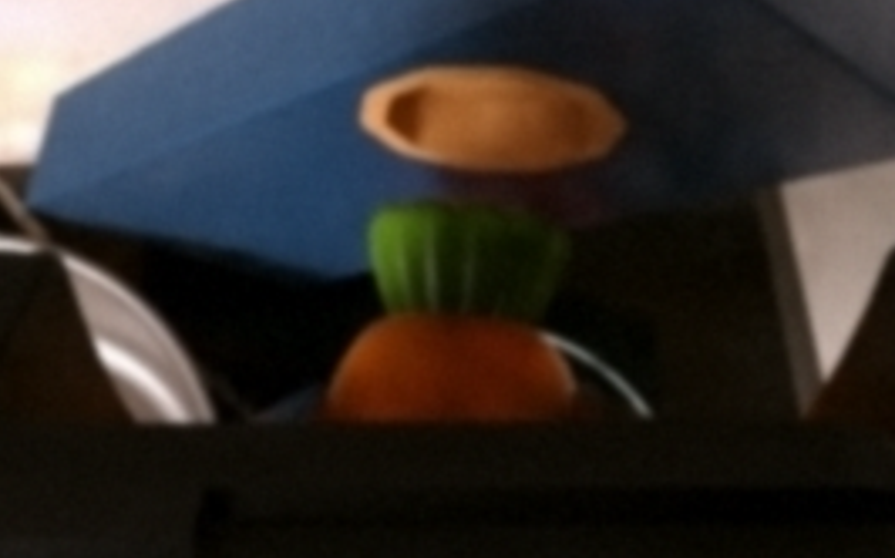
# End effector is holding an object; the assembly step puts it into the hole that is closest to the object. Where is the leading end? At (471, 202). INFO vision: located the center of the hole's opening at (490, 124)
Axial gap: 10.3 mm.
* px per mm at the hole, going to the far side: 2.5
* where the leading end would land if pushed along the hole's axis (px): (474, 140)

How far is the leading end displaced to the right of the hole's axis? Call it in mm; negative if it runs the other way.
-2.3

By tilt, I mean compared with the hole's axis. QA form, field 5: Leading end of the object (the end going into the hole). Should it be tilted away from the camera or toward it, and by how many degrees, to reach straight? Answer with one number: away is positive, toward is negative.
5°

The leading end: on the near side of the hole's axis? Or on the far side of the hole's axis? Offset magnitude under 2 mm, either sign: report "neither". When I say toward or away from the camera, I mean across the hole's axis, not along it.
far side

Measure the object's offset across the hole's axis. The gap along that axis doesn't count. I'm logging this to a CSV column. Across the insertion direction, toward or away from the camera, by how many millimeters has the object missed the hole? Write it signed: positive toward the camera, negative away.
-7.2

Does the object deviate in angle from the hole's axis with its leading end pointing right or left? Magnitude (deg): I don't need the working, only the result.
1 degree right
